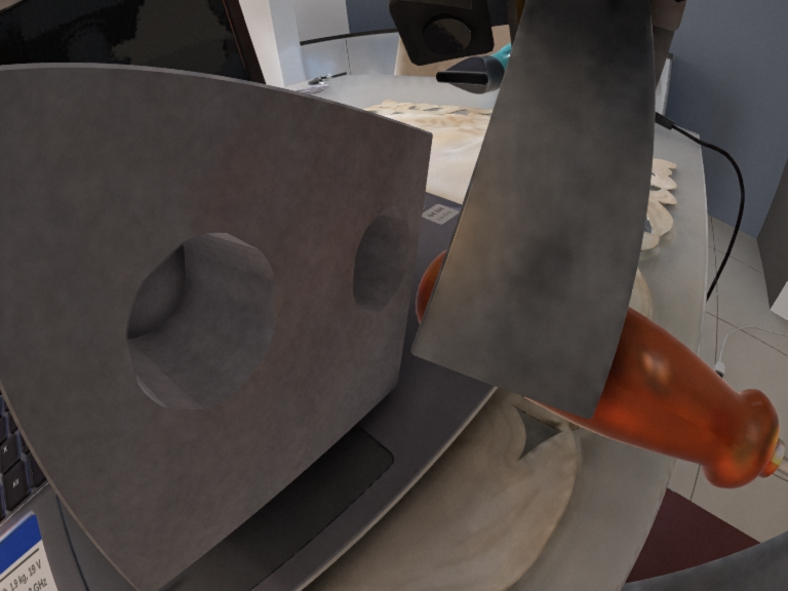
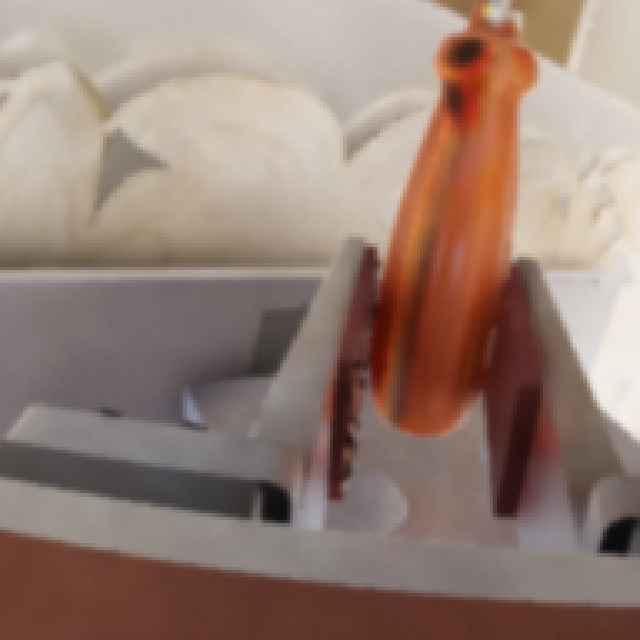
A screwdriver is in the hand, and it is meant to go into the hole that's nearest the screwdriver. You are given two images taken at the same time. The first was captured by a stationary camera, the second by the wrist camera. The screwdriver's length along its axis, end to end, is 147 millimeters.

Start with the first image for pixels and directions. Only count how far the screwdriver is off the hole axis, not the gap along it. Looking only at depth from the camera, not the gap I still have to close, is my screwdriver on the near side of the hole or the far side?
It's on the near side.
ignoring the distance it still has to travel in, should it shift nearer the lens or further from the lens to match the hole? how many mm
further from the lens, 11.7 mm
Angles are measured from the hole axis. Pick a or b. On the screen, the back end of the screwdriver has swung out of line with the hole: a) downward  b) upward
a
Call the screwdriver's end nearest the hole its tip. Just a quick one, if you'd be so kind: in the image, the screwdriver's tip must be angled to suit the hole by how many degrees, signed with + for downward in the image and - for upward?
+9°
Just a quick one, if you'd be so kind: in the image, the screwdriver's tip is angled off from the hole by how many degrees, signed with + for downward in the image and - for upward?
-9°
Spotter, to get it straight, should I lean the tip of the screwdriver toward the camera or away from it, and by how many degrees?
Toward the camera, 2°
